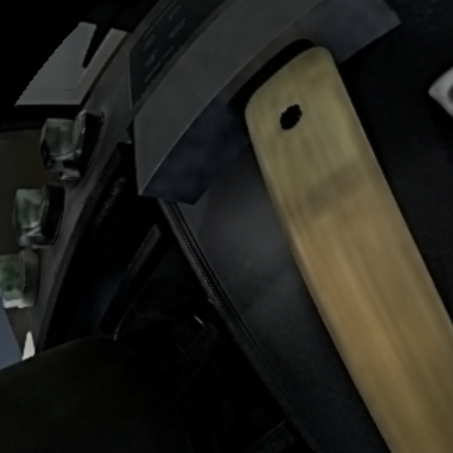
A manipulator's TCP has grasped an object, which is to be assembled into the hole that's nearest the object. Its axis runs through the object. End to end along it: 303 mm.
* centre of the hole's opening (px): [266, 77]
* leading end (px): [282, 76]
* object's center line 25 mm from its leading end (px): [307, 141]
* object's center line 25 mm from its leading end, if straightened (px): [305, 136]
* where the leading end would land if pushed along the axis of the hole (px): [280, 72]

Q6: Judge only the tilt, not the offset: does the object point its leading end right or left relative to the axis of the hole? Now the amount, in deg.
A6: 0°

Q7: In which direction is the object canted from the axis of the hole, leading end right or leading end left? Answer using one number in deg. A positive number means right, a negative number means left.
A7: 0

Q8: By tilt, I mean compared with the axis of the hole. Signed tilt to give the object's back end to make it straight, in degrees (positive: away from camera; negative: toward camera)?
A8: -5°

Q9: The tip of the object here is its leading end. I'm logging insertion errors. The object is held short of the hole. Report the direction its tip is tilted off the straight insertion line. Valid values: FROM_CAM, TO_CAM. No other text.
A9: TO_CAM
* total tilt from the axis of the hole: 5°
